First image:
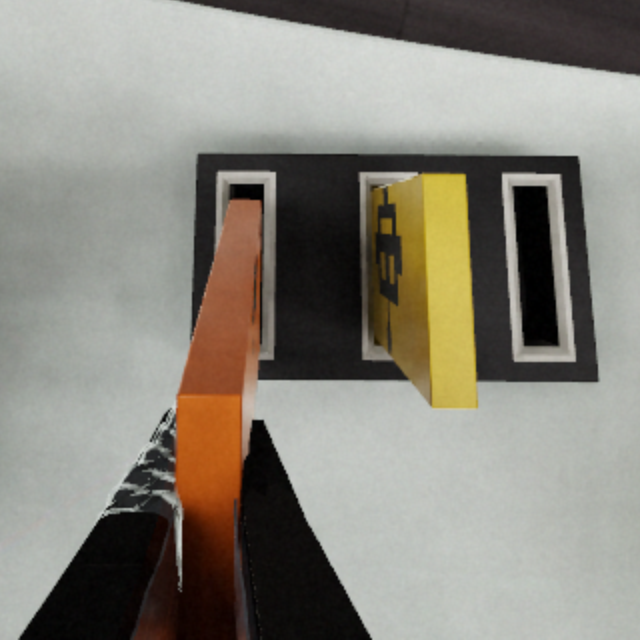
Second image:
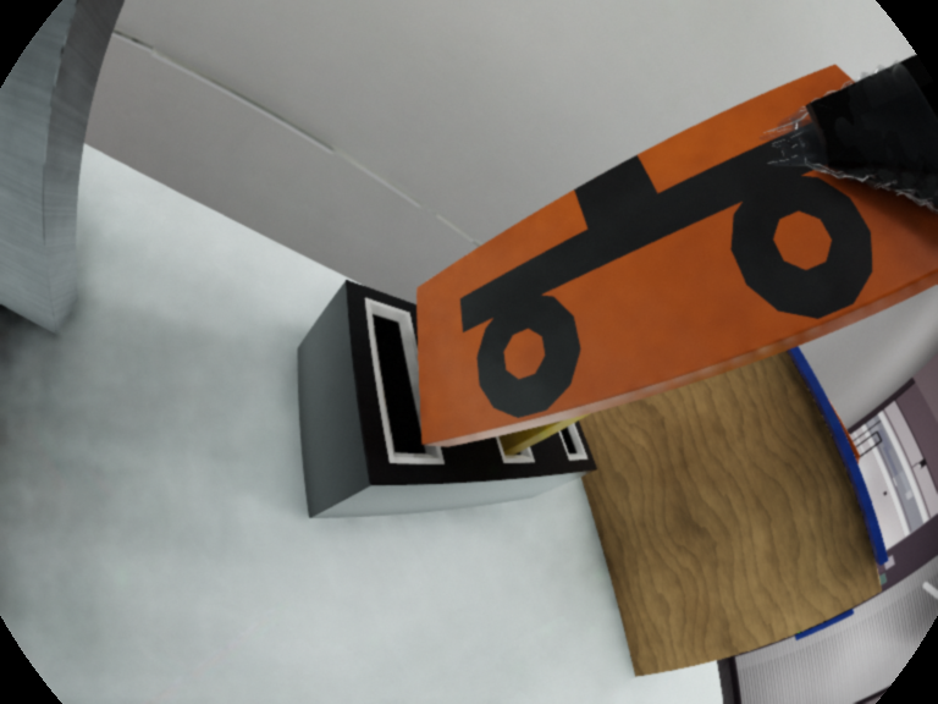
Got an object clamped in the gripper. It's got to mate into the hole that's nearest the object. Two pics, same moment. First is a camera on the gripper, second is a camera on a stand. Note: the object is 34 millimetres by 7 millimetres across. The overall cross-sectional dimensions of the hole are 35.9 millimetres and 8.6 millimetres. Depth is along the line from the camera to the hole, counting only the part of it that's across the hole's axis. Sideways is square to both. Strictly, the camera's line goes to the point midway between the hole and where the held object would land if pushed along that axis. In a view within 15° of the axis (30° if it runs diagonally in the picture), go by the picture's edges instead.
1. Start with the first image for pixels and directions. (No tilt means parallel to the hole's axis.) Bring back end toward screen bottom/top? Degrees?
Toward screen top, 14°
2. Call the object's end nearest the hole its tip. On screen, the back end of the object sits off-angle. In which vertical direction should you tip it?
Up
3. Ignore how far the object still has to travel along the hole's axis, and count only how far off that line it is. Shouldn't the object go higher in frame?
Yes
